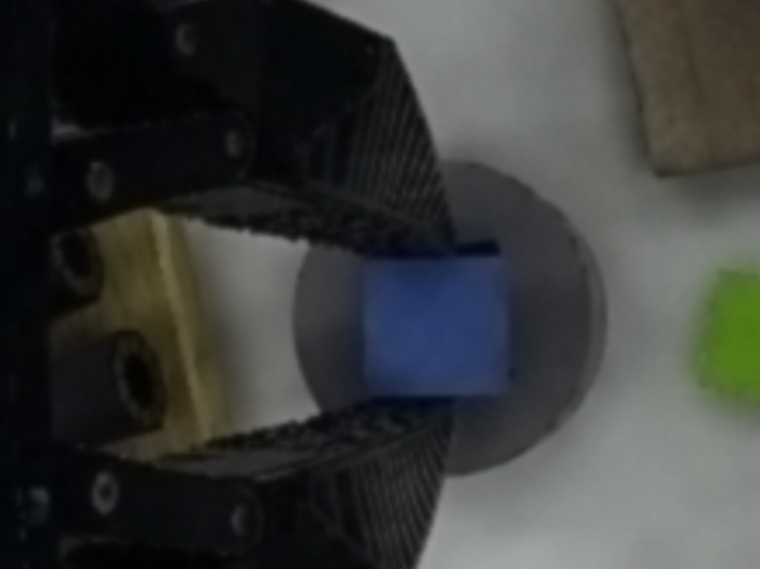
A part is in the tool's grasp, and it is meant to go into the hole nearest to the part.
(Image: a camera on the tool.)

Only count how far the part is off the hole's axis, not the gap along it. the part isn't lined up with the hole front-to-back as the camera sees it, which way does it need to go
back, away from the camera
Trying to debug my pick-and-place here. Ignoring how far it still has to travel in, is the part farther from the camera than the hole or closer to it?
Closer
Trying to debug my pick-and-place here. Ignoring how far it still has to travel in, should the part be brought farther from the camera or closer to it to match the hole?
Farther
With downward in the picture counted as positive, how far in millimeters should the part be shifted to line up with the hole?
-2 mm
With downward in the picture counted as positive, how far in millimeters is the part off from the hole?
+2 mm
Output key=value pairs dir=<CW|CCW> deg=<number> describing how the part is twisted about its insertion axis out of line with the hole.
dir=CW deg=6
